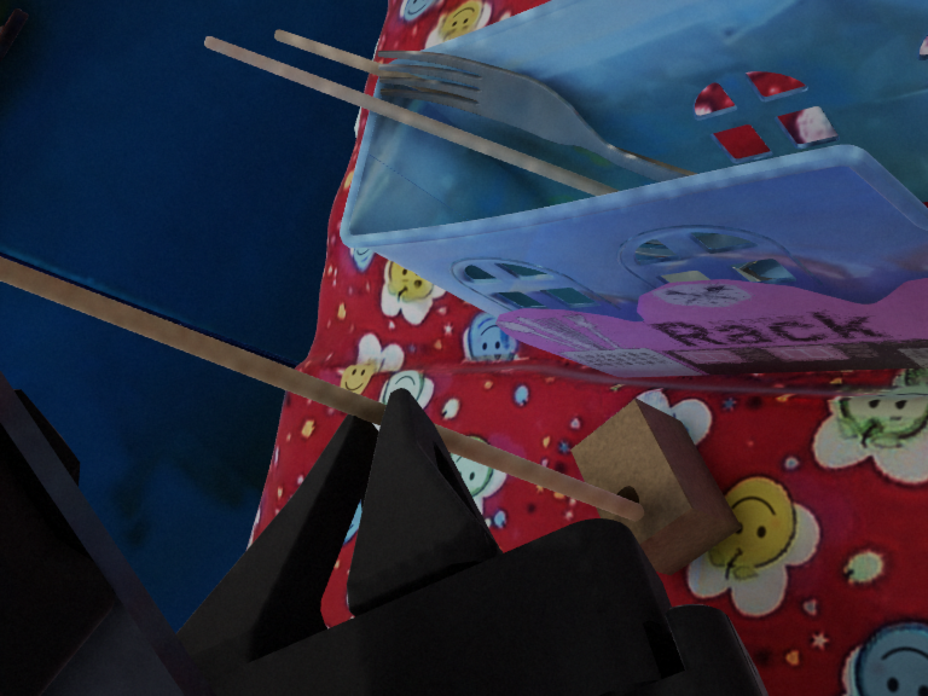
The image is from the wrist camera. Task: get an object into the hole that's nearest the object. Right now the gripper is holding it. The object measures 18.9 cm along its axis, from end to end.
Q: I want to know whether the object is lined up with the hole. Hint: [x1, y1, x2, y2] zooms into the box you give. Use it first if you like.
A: [560, 440, 690, 570]
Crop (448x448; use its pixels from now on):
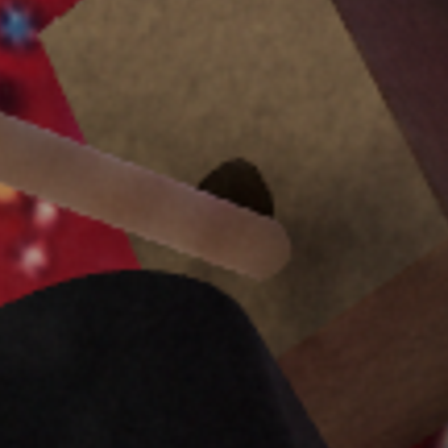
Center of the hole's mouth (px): [230, 208]
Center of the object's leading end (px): [269, 251]
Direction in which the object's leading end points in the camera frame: [0.68, 0.34, 0.65]
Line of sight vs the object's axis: 35°
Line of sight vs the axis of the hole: 36°
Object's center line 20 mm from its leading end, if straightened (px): [129, 200]
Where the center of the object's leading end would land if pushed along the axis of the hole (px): [283, 256]
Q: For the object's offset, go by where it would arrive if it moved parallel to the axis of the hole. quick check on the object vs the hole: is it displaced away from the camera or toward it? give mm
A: toward the camera, 7 mm
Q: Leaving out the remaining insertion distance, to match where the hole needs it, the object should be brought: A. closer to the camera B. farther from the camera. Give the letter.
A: B
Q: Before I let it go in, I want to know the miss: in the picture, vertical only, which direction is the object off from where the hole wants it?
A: Down
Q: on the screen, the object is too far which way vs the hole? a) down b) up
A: a
